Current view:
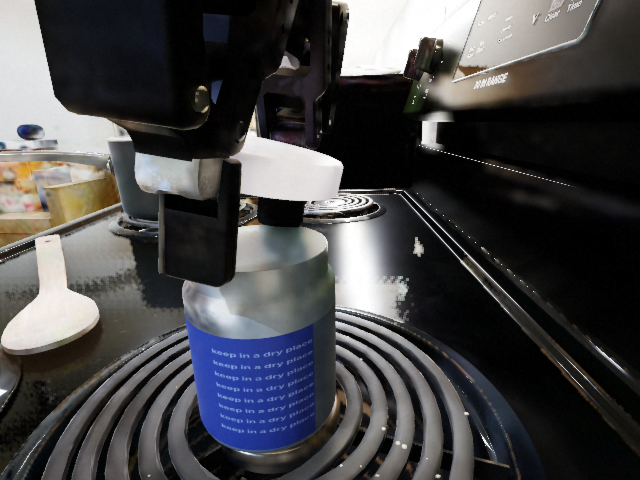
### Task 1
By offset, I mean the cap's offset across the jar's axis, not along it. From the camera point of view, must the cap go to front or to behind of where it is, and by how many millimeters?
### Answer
To behind, 6.7 mm
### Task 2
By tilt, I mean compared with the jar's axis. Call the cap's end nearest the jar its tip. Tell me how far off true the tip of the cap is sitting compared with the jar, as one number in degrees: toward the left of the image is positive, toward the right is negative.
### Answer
14°
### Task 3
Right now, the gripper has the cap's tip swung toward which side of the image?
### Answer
Left
